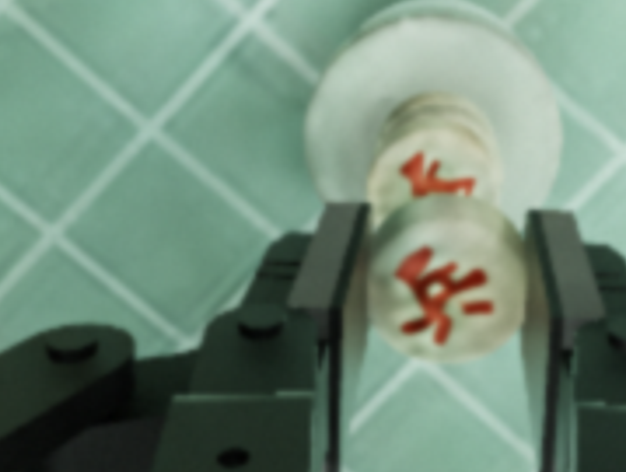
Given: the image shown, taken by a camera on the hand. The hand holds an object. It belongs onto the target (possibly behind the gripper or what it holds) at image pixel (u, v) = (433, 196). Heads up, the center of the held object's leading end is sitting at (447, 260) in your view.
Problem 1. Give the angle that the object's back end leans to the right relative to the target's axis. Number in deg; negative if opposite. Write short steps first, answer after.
Leading end at (447, 260)
10 mm back along its center line: (446, 298)
If it were straight, that would be at (447, 288)
The difference has a component of 0.7 px to the left
At about 6.85 px/mm, that's 0.7 / 6.85 = 0.1 mm
Its back end leans asin(0.1 / 10) = 1° that way, so its leading end points to the right
So: -1
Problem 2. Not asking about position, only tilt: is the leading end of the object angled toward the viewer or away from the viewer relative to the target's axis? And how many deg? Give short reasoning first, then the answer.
Leading end at (447, 260)
10 mm back along its center line: (446, 298)
If it were straight, that would be at (447, 288)
The difference has a component of 10.5 px away from the viewer
At about 6.39 px/mm, that's 10.5 / 6.39 = 1.6 mm
Its back end leans asin(1.6 / 10) = 9° that way, so its leading end points toward the viewer
So: toward, 9°
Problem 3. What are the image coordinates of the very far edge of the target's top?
(431, 259)
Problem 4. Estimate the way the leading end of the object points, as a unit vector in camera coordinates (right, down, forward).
[-0.01, -0.35, 0.94]
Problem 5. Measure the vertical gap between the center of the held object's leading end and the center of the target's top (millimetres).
30.0 mm
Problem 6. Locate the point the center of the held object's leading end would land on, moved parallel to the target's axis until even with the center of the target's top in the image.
(447, 193)
